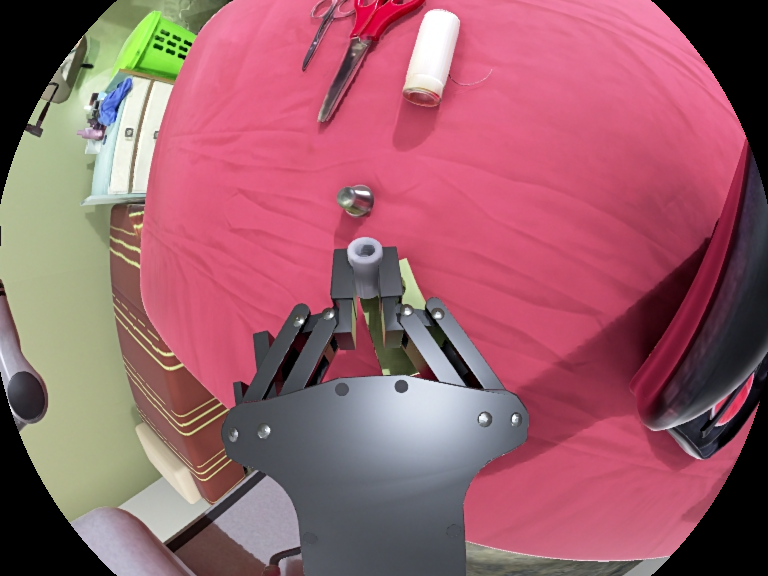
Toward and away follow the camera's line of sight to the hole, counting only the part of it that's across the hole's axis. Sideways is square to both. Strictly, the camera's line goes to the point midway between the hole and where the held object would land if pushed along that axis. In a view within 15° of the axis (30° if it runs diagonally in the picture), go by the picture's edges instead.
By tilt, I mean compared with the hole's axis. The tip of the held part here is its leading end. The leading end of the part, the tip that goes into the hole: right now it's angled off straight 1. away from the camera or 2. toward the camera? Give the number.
2
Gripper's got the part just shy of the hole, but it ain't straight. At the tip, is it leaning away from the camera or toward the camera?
Toward
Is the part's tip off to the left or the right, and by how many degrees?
The left, 15°
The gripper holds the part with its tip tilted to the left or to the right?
The tip is tilted to the left.
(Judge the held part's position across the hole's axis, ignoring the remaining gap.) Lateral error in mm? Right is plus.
-9 mm
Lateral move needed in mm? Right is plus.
9 mm
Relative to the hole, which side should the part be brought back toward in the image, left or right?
Right
